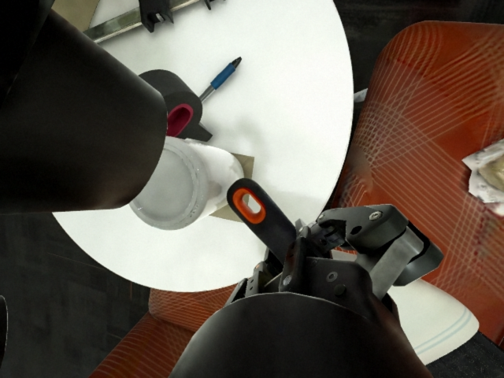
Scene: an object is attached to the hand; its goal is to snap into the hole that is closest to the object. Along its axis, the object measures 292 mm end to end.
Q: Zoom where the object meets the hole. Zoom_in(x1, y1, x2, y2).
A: zoom_in(110, 50, 330, 270)
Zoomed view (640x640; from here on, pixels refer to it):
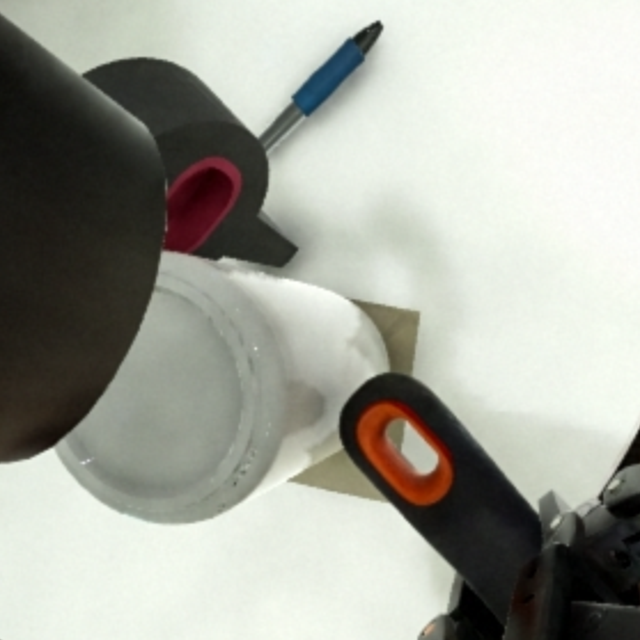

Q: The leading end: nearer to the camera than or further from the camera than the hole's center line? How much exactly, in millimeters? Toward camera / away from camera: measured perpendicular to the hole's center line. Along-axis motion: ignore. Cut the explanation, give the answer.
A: 1.7 mm further

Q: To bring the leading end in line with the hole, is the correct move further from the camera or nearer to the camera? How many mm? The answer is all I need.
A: 1.7 mm nearer

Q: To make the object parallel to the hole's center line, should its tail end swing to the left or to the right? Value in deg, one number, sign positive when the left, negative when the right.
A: 1

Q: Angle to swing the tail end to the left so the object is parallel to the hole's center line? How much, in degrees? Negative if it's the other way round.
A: 1

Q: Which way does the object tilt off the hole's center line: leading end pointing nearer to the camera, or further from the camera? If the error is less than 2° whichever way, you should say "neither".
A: neither

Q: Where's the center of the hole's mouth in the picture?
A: [190, 215]

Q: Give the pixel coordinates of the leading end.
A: [357, 389]

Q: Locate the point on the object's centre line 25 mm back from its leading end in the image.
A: [406, 439]

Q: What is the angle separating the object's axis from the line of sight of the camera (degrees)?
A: 82

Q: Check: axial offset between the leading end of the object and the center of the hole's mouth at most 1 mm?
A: no

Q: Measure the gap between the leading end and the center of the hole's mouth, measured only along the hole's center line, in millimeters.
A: 87.2

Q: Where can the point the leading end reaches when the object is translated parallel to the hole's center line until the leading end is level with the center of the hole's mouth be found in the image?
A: [193, 216]
